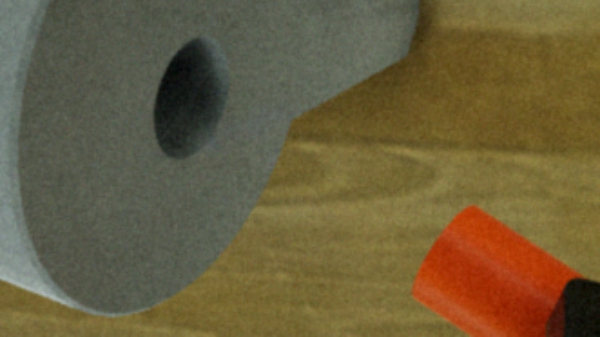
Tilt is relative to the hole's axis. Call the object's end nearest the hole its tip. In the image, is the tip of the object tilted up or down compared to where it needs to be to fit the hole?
up
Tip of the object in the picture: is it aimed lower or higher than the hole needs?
higher
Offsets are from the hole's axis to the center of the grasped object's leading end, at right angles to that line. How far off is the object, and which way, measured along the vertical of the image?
7.2 mm toward the bottom
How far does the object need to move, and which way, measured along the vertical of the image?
7.2 mm toward the top
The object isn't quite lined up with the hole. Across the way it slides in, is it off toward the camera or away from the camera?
toward
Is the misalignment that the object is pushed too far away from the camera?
No
